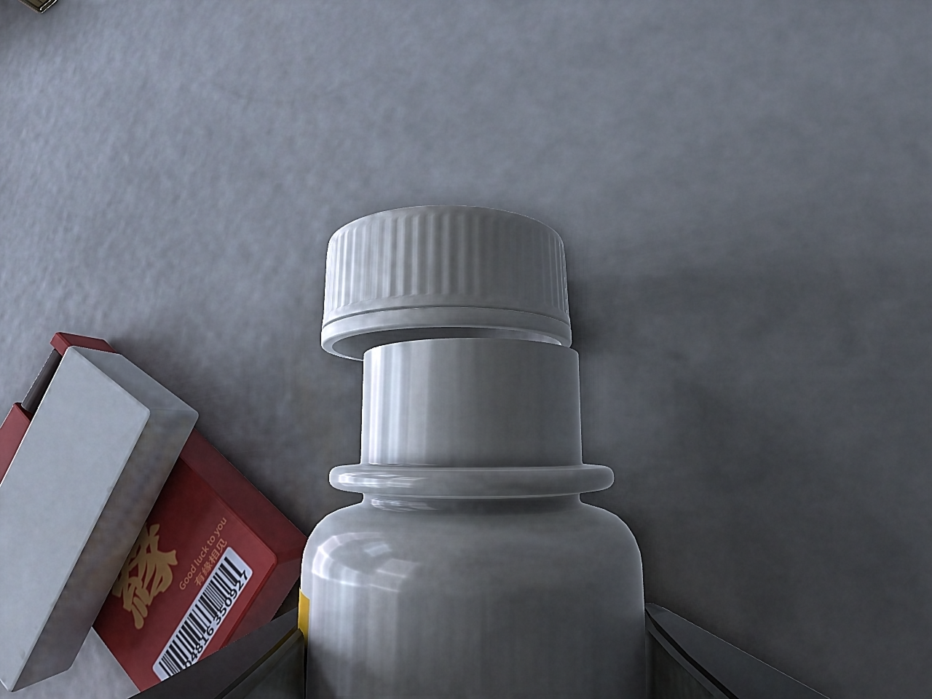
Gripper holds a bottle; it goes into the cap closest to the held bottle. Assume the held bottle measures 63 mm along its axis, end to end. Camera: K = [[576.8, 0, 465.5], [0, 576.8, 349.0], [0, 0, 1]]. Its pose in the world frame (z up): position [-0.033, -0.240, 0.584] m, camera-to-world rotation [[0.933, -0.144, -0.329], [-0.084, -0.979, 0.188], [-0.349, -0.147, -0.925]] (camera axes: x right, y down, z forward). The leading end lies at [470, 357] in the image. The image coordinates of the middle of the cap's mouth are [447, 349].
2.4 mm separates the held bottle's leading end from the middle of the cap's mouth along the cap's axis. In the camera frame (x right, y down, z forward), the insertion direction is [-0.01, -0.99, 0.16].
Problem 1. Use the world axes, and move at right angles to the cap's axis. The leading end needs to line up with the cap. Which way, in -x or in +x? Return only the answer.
-x
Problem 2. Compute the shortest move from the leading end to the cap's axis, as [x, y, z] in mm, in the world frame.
[-5.7, 0.4, -6.8]
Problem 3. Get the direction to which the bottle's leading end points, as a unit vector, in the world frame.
[0.09, 1.00, -0.01]
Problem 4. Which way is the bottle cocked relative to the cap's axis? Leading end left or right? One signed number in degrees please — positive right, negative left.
1
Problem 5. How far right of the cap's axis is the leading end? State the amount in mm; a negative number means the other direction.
2.9
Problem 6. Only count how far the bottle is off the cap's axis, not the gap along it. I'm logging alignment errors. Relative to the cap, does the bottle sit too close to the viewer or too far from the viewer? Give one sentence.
It sits too close to the viewer.
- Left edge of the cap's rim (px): [334, 350]
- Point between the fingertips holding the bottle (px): [473, 659]
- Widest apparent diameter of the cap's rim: 228 px
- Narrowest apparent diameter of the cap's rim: 38 px
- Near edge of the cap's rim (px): [444, 326]
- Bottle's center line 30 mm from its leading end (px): [471, 630]
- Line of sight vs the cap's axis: 81 degrees
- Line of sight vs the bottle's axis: 81 degrees
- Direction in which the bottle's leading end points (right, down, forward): [0.00, -0.99, 0.17]
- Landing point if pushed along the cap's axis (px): [470, 337]
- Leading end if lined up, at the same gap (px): [447, 367]
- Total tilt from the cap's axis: 1 degree
